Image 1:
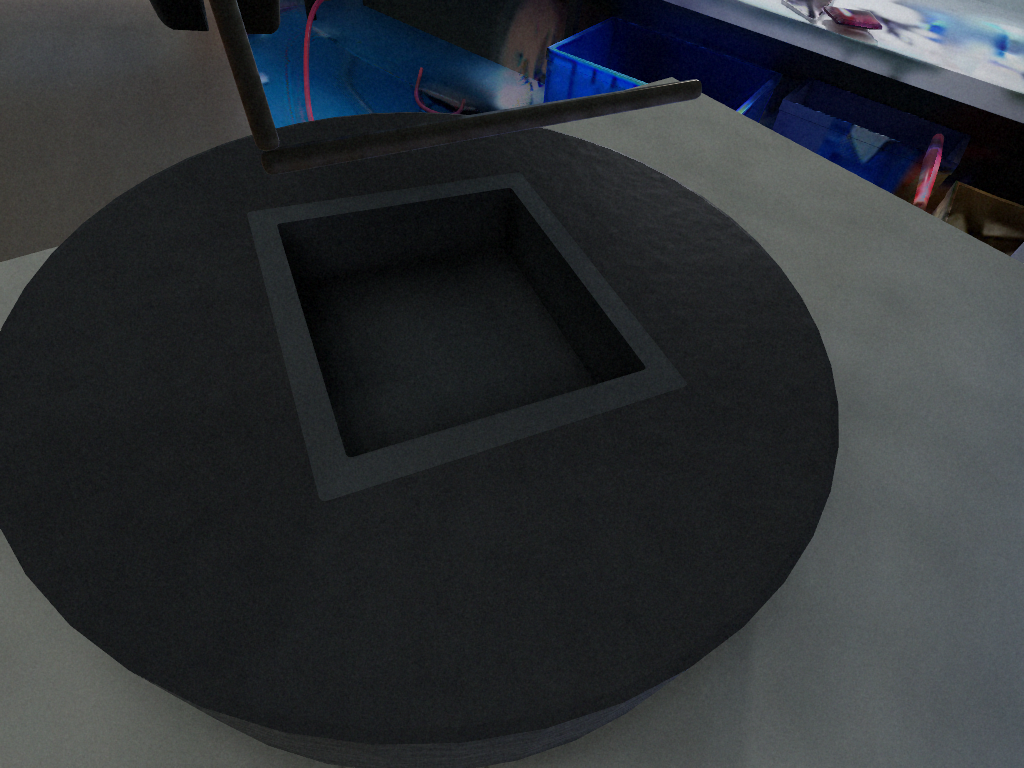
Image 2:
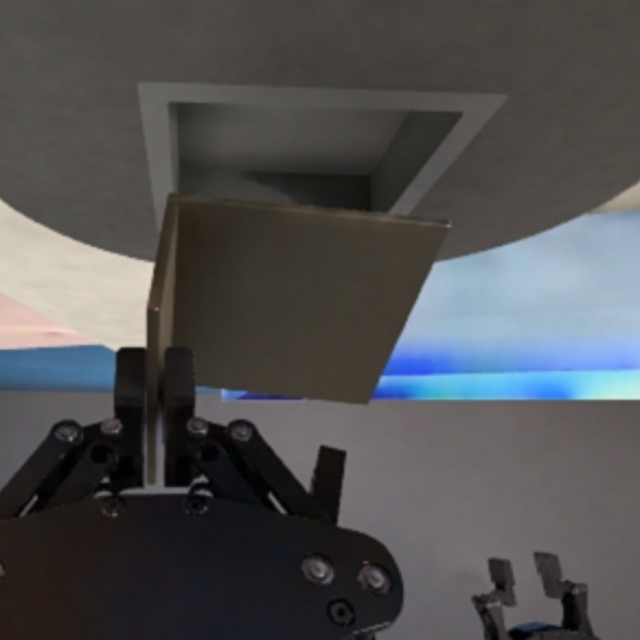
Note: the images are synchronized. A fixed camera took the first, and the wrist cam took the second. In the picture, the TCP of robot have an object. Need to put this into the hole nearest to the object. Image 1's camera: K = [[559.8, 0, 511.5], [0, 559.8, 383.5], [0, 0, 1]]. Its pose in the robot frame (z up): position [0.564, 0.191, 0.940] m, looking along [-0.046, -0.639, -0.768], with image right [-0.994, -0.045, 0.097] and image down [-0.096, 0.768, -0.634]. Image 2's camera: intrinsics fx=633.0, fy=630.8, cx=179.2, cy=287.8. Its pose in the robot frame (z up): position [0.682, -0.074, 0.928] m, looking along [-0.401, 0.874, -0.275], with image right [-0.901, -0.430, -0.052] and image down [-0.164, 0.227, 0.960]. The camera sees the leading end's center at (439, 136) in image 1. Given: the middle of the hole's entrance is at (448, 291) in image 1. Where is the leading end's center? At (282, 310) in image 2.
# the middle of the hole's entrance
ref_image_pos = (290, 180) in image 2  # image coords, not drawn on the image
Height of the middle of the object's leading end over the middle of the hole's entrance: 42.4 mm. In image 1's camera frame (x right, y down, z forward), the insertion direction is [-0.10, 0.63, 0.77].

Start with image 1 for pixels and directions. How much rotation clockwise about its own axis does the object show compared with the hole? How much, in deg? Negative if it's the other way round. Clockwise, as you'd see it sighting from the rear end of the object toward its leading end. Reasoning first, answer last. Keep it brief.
Across its leading end, its midline runs from (266, 167) to (586, 111)
Matched to the hole, that would run from (266, 167) to (585, 111)
So it's rolled about 1° clockwise
Answer: 1
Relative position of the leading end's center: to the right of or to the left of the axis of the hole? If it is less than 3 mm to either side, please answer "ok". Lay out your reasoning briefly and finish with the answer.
Leading end at (439, 136), hole at (448, 291)
Gap along the axis ≈ 42.4 mm
Pushed straight in, it lands at (440, 291)
Its miss has a component of 8.2 px left
Scale that way ≈ 3.76 px/mm
Offset = 8.2 / 3.76 = 2.2 mm
Answer: ok
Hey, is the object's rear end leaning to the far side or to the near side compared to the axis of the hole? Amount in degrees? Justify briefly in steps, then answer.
If it were straight, the object would be seen about 63° from end-on
It's seen about 88° from end-on
Its rear end leans 88 - 63 = 25° to the far side, so its leading end points to the near side
Answer: 25° to the far side
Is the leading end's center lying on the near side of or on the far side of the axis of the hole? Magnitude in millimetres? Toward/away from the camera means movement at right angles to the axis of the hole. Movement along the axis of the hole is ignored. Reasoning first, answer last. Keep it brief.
Image 1: leading end at (439, 136), hole at (448, 291)
Image 2: leading end at (282, 310), hole at (290, 180)
Let g be the gap along the axis, d the offset away from image 1's camera, and s the offset to the right in image 1
s ≈ -2.2 mm
In image 1 it looks 31.8 mm out along the axis: 0.75 g + 0.66 d + 0.01 s = 31.8
In image 2 it looks 37.8 mm out along the axis: 0.9 g - 0.38 d + 0.21 s = 37.8
Solving: g = 42.5 mm, d = -0.1 mm
Answer: 0.1 mm to the near side
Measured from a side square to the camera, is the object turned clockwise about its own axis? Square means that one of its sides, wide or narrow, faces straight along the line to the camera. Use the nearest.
No
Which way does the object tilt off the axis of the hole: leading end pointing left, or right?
Right
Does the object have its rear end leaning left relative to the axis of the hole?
Yes
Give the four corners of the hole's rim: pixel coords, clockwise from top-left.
(276, 223), (510, 187), (647, 368), (347, 458)
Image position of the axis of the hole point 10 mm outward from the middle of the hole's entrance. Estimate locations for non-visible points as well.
(448, 261)
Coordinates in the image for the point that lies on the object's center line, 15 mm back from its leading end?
(424, 54)
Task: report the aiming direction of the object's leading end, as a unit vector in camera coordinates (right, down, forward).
[0.15, 0.89, 0.44]
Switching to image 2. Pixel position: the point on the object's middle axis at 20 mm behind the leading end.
(283, 364)
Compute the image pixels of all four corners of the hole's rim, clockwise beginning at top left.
(167, 101), (465, 112), (372, 233), (175, 225)
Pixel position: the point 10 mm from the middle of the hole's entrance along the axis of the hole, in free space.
(289, 210)
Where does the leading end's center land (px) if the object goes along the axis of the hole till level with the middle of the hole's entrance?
(283, 179)
